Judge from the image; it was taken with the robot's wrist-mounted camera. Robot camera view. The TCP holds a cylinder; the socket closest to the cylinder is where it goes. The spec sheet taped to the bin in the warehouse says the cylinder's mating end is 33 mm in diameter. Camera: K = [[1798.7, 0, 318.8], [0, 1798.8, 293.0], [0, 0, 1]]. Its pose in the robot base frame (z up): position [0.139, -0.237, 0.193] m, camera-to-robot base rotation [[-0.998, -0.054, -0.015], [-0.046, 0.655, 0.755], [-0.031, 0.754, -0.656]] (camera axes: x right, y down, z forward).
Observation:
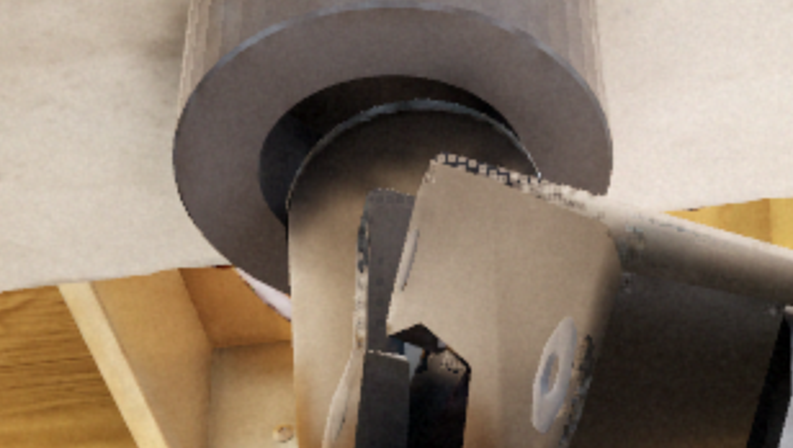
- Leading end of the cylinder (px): (414, 216)
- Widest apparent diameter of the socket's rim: 268 px
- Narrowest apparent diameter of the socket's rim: 187 px
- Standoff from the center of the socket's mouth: 7.1 mm
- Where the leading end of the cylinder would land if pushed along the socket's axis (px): (414, 176)
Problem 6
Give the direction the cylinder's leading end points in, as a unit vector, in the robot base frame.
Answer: [0.06, 0.31, -0.95]
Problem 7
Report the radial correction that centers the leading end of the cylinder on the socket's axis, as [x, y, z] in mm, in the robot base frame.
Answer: [3.0, -0.1, 0.0]
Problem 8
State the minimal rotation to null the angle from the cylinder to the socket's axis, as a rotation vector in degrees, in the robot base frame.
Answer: [-18, 3, 0]
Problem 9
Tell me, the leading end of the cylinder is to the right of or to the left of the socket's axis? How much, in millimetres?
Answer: Right, 3.0 mm
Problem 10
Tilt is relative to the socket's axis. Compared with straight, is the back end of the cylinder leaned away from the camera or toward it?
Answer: Toward the camera
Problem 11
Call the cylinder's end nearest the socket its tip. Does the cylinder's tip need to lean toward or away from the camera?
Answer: It needs to lean toward the camera.
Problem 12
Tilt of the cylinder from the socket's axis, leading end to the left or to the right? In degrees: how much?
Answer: Left, 5°
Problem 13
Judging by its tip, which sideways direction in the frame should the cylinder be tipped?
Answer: Right
